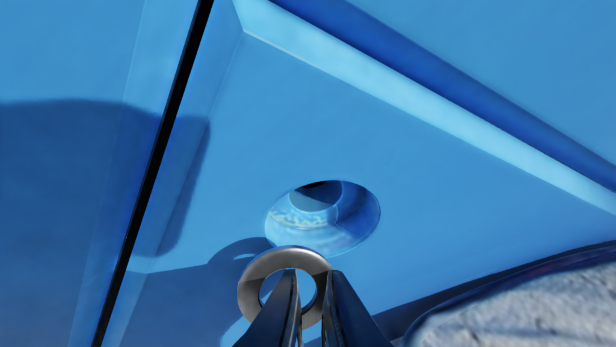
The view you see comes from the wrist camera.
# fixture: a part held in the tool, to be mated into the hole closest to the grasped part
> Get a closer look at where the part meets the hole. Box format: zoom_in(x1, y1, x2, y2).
zoom_in(100, 47, 400, 347)
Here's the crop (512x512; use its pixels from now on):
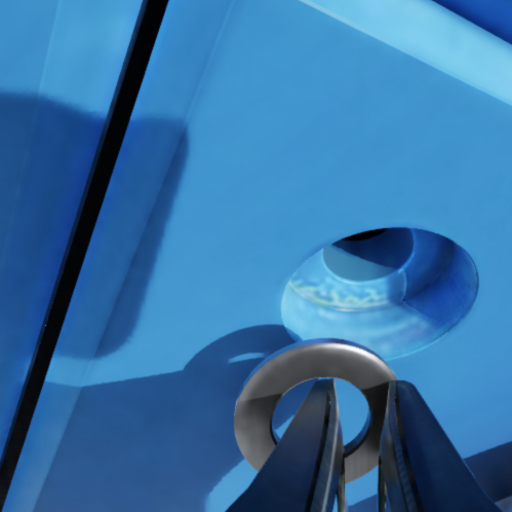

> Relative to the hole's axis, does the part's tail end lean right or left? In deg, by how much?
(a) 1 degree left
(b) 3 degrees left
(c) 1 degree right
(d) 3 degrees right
d

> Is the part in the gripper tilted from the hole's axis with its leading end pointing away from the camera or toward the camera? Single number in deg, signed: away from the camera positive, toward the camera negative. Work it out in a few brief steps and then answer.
If it were straight, the part would be seen about 60° from end-on
It's seen about 37° from end-on
Its tail end leans 60 - 37 = 23° toward the camera, so its leading end points away from the camera
So: +23

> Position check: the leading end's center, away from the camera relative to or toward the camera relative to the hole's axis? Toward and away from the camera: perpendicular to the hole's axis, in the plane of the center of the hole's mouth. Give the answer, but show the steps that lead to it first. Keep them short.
Leading end at (320, 411), hole at (382, 302)
Gap along the axis ≈ 19.3 mm
Pushed straight in, it lands at (311, 325)
Its miss has a component of 10.6 px away from the camera
Scale that way ≈ 3.15 px/mm
Offset = 10.6 / 3.15 = 3.4 mm
So: Away

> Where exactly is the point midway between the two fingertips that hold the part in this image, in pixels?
(358, 412)

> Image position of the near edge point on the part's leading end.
(303, 339)

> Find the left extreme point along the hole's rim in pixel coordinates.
(283, 320)

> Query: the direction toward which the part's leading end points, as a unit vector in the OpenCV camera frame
[-0.15, -0.29, 0.95]

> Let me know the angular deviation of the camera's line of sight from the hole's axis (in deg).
50 degrees

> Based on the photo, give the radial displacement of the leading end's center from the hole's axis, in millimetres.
15.4 mm
